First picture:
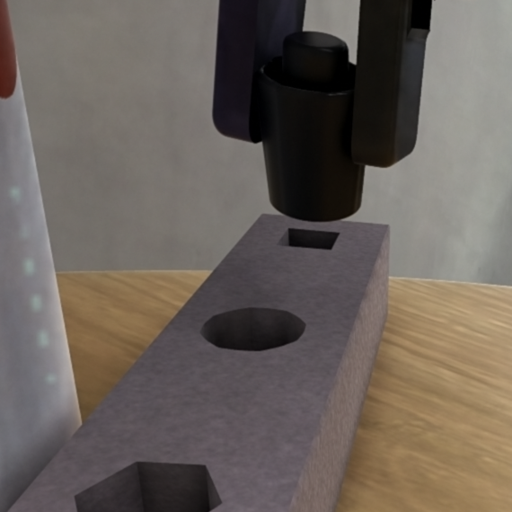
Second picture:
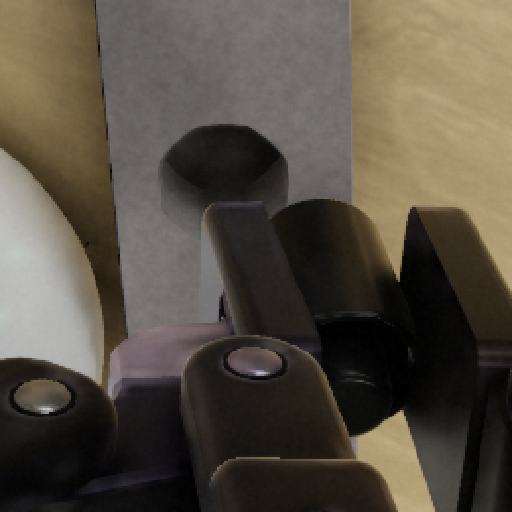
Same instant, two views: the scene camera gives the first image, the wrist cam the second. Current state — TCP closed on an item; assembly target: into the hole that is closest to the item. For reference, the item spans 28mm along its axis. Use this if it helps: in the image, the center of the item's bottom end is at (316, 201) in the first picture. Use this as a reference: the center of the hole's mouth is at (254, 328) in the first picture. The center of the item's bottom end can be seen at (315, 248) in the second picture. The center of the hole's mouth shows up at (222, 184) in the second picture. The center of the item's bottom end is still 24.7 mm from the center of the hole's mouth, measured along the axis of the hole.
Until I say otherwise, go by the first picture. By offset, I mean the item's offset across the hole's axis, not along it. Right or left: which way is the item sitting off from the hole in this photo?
right

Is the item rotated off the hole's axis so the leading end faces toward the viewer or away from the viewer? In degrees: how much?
away, 10.5°

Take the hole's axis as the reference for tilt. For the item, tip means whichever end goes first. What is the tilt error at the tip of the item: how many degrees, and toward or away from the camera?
10.5° away from the camera
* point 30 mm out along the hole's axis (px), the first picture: (245, 168)
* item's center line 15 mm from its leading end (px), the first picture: (316, 119)
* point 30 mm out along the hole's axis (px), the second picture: (225, 292)
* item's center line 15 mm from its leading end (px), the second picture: (331, 329)
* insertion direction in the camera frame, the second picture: [0.10, -0.45, 0.89]
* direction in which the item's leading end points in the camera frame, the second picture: [0.03, -0.60, 0.80]
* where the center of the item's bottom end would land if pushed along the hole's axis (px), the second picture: (303, 163)
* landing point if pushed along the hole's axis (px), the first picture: (318, 326)

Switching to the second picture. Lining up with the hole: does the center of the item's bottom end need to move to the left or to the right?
left

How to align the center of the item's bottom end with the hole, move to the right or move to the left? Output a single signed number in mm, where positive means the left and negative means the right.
11.2
